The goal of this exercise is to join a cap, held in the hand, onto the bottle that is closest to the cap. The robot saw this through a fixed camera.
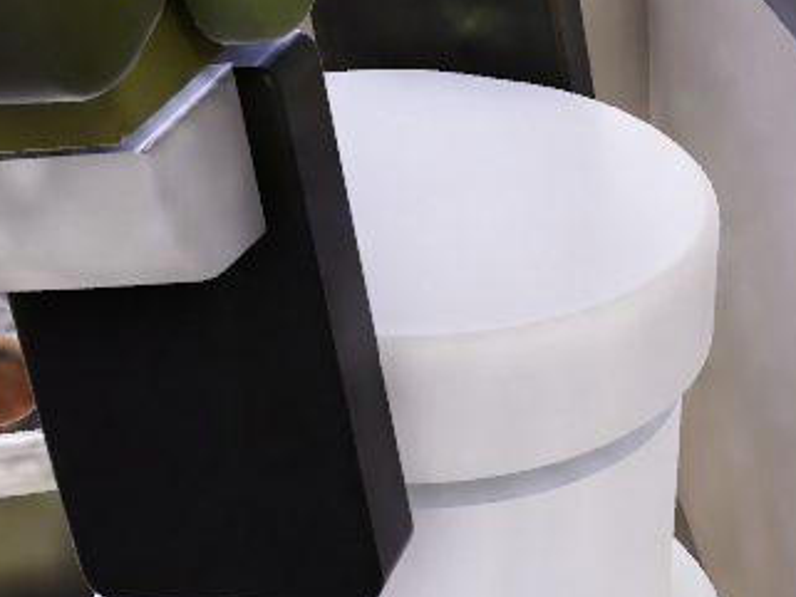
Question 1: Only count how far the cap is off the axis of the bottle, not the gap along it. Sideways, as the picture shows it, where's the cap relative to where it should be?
Too far left
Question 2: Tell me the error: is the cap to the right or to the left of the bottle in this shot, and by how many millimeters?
To the left, 1 millimeter
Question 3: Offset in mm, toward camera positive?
-1 mm
